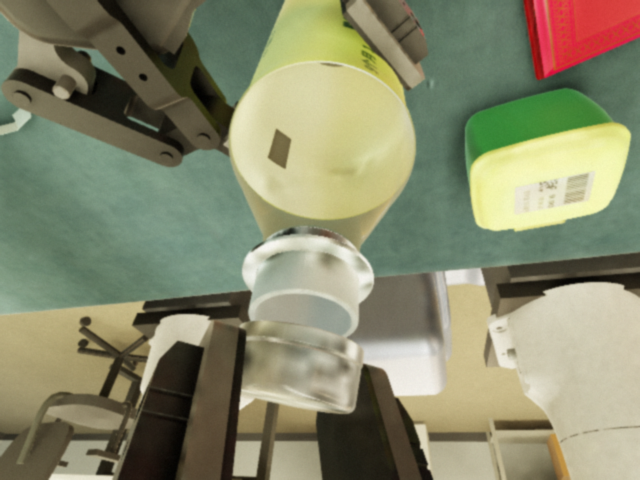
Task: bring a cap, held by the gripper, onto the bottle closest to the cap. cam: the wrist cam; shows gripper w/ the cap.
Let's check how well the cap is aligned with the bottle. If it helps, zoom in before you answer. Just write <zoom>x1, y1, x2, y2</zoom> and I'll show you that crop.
<zoom>200, 210, 430, 440</zoom>
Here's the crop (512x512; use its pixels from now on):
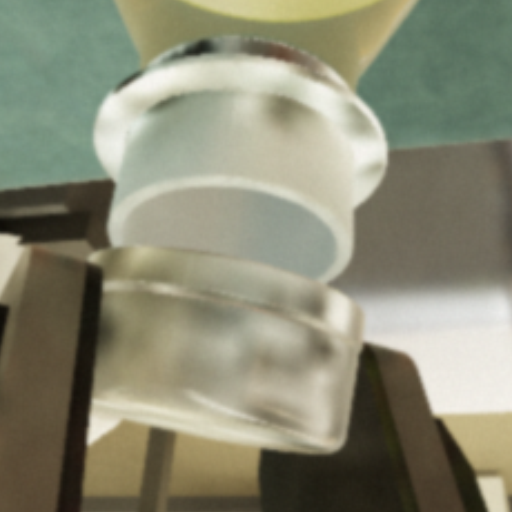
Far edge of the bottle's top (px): [224, 300]
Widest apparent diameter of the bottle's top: 247 px
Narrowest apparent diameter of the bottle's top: 119 px
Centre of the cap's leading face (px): [224, 292]
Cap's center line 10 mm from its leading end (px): [203, 398]
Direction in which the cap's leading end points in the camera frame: [0.18, -0.86, 0.48]
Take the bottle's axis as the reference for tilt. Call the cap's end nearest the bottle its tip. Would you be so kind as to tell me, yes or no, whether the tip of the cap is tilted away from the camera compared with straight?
No
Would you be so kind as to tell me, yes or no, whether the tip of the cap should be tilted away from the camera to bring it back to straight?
Yes
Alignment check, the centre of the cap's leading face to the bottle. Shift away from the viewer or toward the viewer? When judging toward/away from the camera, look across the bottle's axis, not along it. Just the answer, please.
Toward
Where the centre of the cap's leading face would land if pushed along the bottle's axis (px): [228, 255]
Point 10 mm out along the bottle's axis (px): [219, 344]
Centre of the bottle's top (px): [229, 247]
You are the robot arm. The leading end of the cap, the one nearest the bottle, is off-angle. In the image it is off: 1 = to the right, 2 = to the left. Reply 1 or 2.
1
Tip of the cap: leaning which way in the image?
Right
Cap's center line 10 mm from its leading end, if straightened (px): [214, 395]
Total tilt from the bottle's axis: 13°
